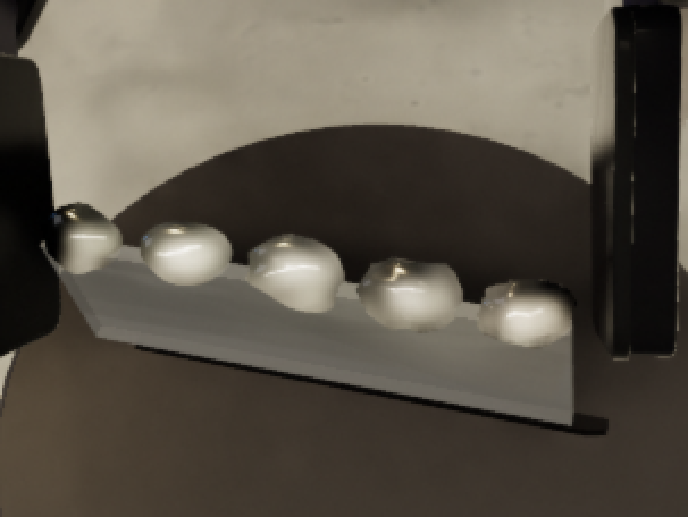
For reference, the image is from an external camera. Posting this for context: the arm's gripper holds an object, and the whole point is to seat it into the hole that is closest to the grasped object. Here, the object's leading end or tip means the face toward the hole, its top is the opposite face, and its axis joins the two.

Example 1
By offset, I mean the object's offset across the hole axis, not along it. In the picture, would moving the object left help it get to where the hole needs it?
No
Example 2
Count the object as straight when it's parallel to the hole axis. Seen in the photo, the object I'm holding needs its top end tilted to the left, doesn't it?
No
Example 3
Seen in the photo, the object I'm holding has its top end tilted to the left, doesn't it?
Yes
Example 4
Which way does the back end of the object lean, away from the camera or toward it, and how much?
Toward the camera, 8.0 degrees.
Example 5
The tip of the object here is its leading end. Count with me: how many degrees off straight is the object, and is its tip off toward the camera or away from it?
8.0 degrees, away from the camera.
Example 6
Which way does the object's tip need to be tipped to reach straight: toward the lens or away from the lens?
Toward the lens, by 8.0°.
